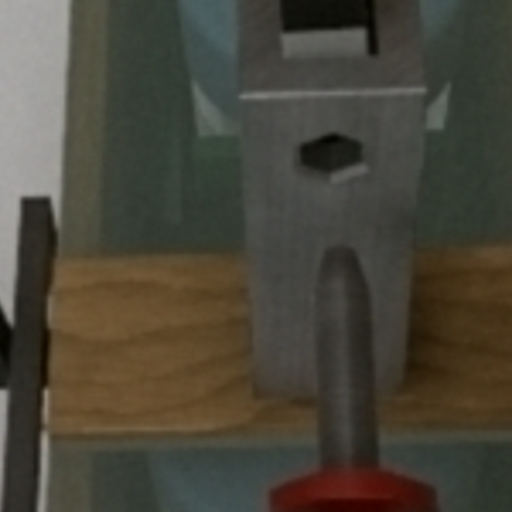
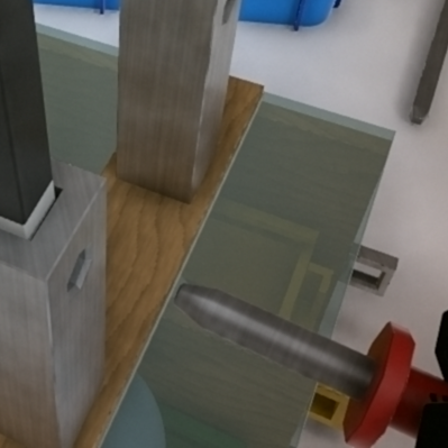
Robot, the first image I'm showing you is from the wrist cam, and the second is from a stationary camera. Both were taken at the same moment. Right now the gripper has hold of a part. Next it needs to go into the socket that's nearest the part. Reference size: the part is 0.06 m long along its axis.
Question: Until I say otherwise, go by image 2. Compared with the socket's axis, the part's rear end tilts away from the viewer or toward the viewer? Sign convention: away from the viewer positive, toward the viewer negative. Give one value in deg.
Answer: 4.3
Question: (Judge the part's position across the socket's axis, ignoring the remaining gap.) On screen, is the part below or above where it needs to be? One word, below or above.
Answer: above
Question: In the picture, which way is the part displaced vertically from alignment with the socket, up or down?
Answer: Up
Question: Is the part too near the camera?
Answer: Yes
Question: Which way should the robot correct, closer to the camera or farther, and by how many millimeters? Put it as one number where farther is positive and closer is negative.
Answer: +4.3 mm
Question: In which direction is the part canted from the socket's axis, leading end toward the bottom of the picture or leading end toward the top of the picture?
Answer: Up
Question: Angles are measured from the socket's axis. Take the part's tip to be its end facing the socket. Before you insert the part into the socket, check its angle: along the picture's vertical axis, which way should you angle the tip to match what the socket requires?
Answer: Down
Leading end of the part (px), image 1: [339, 251]
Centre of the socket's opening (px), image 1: [331, 158]
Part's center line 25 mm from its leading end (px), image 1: [350, 479]
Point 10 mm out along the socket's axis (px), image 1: [335, 233]
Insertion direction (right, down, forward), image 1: [0.00, -0.81, 0.59]
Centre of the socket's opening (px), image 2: [79, 271]
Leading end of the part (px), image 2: [177, 293]
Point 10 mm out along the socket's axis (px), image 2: [139, 296]
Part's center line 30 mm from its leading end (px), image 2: [389, 390]
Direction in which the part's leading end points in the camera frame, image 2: [-0.89, -0.37, 0.28]
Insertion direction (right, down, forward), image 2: [-0.89, -0.31, 0.35]
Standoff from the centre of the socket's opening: 15.5 mm
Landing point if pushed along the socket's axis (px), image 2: [78, 253]
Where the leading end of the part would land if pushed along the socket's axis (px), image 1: [332, 131]
